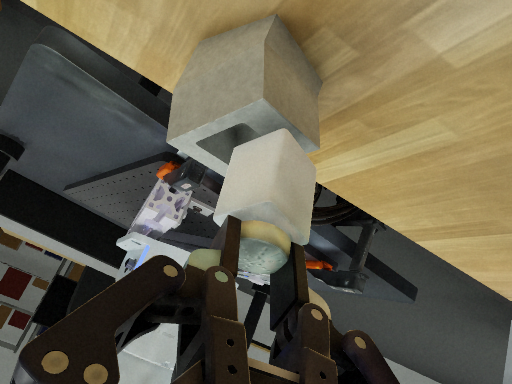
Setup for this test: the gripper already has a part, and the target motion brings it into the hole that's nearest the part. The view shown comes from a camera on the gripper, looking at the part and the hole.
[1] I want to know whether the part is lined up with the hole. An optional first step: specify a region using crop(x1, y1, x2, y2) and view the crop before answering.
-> crop(130, 40, 420, 330)
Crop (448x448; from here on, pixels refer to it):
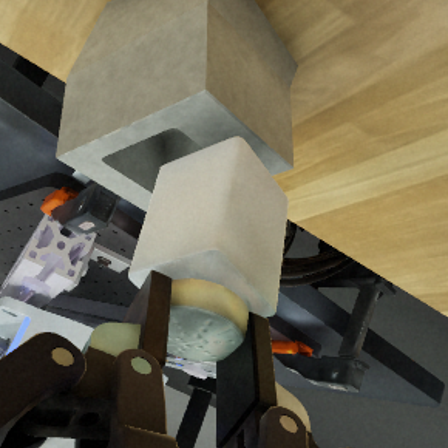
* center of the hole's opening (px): (167, 166)
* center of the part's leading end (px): (225, 182)
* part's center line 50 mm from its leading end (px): (202, 294)
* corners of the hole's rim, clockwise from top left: (98, 159), (174, 126), (234, 172), (161, 199)
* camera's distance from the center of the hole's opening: 25.6 cm
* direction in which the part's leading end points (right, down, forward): [0.18, -0.75, 0.63]
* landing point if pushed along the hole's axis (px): (225, 146)

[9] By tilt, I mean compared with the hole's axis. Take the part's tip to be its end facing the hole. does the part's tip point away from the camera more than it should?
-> yes

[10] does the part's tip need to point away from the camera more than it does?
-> no

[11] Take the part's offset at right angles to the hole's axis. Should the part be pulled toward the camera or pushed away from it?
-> pushed

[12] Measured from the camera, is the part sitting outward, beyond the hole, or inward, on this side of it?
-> Inward

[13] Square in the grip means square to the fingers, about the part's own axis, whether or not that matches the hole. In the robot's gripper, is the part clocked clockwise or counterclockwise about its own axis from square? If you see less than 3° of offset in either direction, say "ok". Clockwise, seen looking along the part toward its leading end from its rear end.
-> clockwise

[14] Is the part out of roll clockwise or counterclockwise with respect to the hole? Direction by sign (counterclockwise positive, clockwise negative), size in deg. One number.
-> -1
